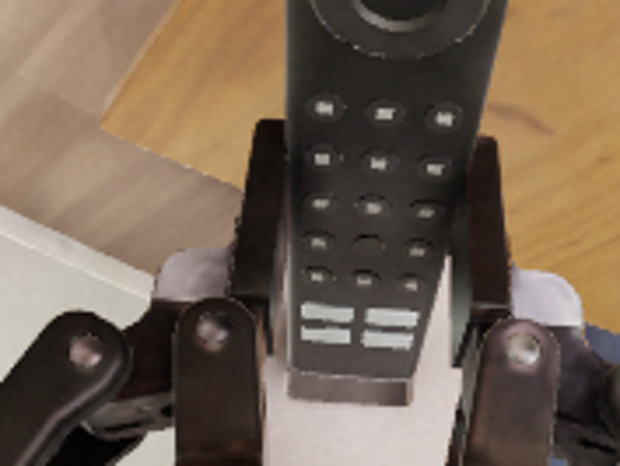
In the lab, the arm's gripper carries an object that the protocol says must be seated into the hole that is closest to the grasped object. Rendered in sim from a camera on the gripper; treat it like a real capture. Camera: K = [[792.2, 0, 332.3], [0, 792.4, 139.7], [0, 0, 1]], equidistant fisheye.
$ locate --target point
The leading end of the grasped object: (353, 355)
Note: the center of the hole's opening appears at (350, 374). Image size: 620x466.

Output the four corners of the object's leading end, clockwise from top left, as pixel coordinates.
(298, 326), (410, 335), (409, 385), (293, 376)
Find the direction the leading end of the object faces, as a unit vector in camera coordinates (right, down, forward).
[-0.04, 0.69, 0.72]
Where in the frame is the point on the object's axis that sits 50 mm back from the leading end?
(368, 240)
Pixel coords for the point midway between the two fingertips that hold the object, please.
(376, 155)
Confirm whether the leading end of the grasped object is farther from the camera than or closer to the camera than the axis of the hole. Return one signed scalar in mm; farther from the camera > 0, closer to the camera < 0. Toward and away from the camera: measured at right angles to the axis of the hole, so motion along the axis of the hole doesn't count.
4.5
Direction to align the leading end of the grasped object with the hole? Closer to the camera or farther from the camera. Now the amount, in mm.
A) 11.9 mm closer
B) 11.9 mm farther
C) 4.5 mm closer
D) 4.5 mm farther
C
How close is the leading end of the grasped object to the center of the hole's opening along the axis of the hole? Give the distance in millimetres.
Can't tell exactly from this far: about 0 to 14 mm. A closer look would settle it.
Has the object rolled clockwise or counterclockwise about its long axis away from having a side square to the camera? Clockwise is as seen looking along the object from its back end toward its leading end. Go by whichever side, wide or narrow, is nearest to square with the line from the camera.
counterclockwise
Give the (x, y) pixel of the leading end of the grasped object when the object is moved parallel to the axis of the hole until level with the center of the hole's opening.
(352, 358)
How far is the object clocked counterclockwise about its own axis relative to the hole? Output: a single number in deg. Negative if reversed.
-1
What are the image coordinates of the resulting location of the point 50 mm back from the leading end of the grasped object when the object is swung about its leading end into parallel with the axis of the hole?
(367, 267)
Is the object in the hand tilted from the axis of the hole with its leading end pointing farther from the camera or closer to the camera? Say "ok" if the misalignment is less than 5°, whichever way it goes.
closer
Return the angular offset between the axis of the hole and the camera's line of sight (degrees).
20°
